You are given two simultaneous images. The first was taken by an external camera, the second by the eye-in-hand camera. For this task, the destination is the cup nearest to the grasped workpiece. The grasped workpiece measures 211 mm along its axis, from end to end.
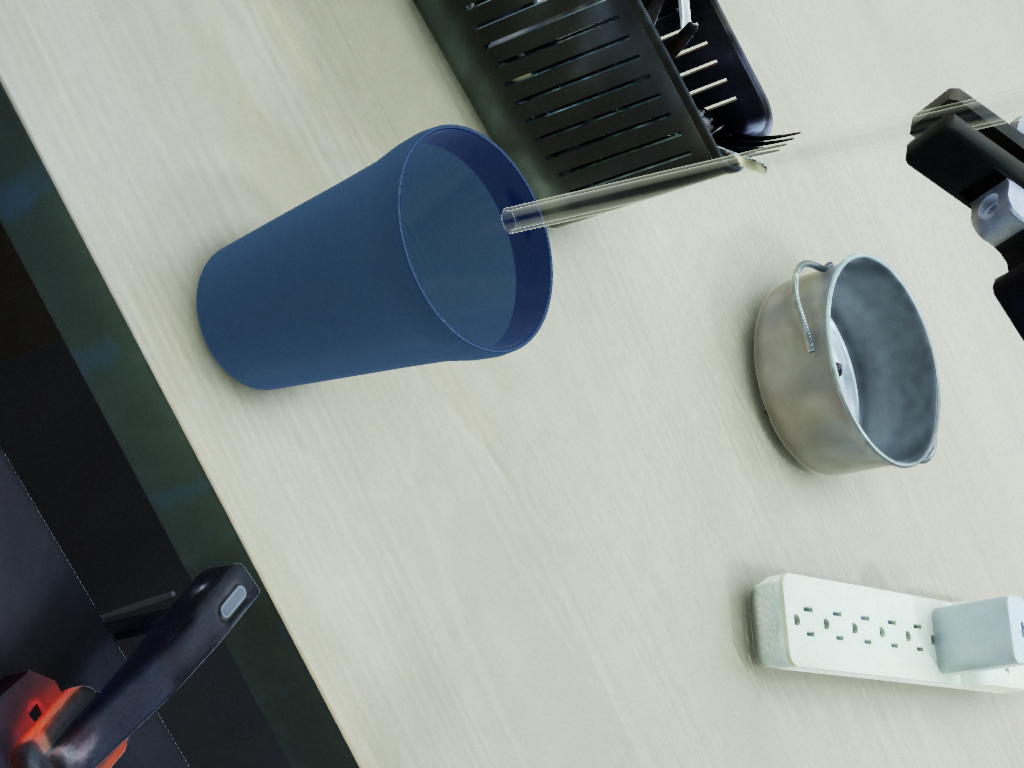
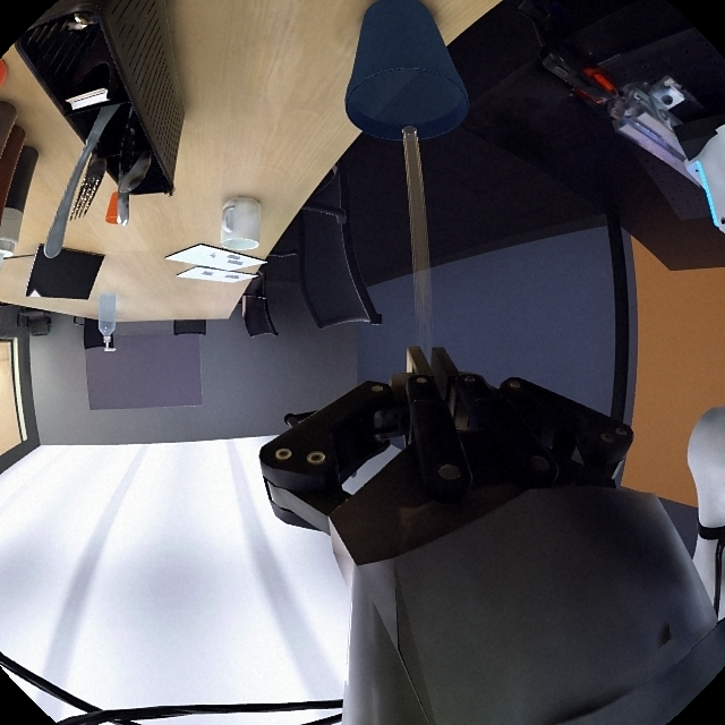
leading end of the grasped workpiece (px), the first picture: (508,220)
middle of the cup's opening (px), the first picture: (479,238)
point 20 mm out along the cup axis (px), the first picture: (521,223)
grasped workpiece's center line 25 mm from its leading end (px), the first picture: (568,207)
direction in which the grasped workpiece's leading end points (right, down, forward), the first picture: [-0.83, 0.14, 0.55]
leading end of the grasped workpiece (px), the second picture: (409,130)
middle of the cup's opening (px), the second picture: (407,109)
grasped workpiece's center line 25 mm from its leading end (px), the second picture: (412,156)
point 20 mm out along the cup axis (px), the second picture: (408,130)
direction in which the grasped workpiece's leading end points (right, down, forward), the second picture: [-0.01, -1.00, 0.04]
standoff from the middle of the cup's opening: 17 mm
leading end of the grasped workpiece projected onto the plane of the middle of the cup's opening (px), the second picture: (408,112)
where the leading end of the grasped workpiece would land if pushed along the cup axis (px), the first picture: (472,233)

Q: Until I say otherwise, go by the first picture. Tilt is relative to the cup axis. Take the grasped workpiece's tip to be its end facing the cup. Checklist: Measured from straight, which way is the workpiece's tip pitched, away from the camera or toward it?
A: The tip is pitched 4° toward the camera.

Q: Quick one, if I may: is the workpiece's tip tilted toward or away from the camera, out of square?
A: Toward

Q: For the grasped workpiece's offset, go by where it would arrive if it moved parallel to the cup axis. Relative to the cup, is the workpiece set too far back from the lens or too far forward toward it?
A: Too far forward toward the lens, 3 mm.

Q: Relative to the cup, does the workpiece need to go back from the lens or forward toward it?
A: Back from the lens, 3 mm.
